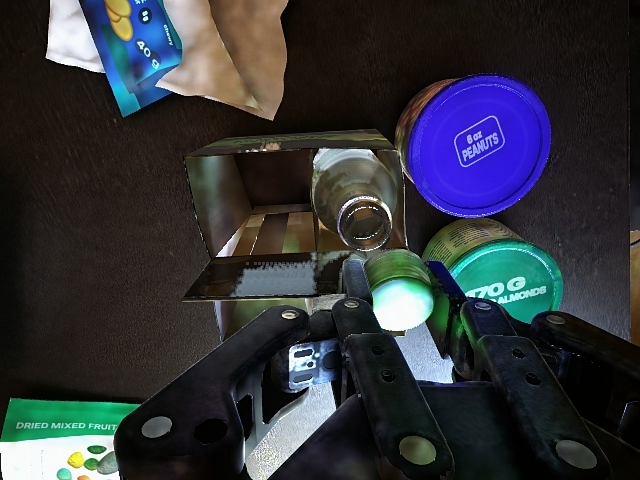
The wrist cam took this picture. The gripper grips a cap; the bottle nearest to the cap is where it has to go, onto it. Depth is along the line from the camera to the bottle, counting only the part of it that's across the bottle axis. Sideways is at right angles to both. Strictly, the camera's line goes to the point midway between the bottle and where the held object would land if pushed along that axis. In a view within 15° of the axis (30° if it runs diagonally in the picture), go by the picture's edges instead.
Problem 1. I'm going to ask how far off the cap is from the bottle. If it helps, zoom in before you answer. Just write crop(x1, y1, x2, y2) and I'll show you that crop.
crop(280, 180, 440, 340)
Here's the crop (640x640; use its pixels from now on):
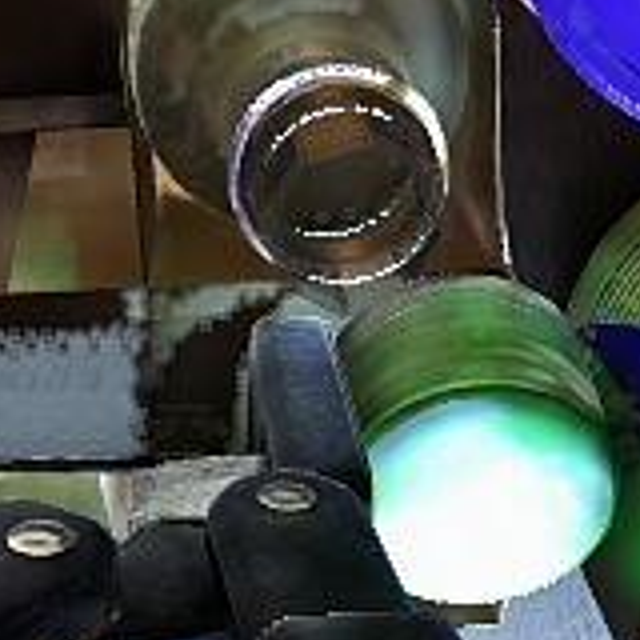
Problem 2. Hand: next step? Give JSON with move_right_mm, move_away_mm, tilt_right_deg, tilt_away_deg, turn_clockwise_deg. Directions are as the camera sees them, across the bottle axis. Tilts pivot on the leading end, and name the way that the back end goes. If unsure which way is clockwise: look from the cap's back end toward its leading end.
{"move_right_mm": -2.9, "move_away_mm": -12.3, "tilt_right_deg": 6, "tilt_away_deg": -11, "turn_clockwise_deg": 0}
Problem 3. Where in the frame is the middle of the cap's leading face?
[451, 382]
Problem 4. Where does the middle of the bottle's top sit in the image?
[358, 227]
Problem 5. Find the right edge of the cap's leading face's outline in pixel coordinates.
[580, 341]
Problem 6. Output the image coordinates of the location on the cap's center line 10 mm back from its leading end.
[466, 446]
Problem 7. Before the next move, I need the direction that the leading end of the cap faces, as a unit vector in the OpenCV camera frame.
[0.00, -0.53, 0.85]
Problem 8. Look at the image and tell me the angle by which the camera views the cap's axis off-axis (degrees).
38
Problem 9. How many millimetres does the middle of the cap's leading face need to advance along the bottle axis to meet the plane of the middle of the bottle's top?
16 mm
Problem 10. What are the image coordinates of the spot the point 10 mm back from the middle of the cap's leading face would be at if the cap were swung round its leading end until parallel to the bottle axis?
[470, 427]
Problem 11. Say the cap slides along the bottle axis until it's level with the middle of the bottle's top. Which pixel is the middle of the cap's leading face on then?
[424, 317]
